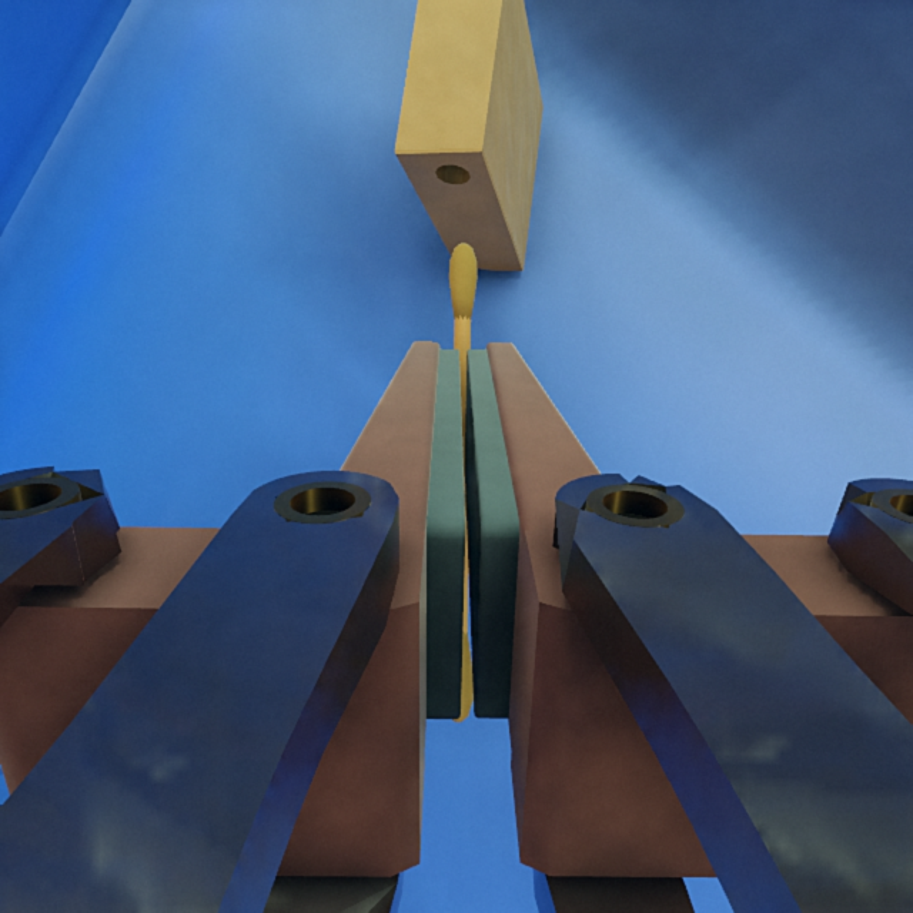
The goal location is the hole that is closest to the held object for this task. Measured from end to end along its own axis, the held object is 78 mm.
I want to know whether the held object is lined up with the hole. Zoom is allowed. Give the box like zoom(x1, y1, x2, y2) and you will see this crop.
zoom(290, 100, 660, 470)
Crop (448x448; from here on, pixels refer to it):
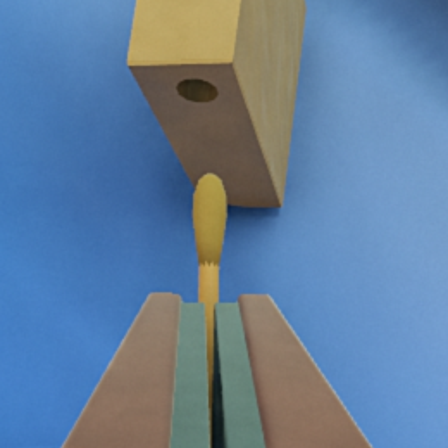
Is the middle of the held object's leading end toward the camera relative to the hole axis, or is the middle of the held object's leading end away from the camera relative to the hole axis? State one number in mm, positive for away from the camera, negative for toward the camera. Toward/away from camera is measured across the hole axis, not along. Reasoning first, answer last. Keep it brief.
Leading end at (210, 175), hole at (197, 90)
Gap along the axis ≈ 13.5 mm
Pushed straight in, it lands at (221, 87)
Its miss has a component of 6.9 px toward the camera
Scale that way ≈ 3.82 px/mm
Offset = 6.9 / 3.82 = 1.8 mm
=> -1.8
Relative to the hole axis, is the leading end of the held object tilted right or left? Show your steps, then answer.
Leading end at (210, 175)
20 mm back along its center line: (208, 313)
If it were straight, that would be at (191, 311)
The difference has a component of 16.9 px right
At about 7.26 px/mm, that's 16.9 / 7.26 = 2.3 mm
Its rear end leans asin(2.3 / 20) = 7° that way, so its leading end points left
=> Left
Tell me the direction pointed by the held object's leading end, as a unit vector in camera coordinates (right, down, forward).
[0.01, -0.99, 0.15]
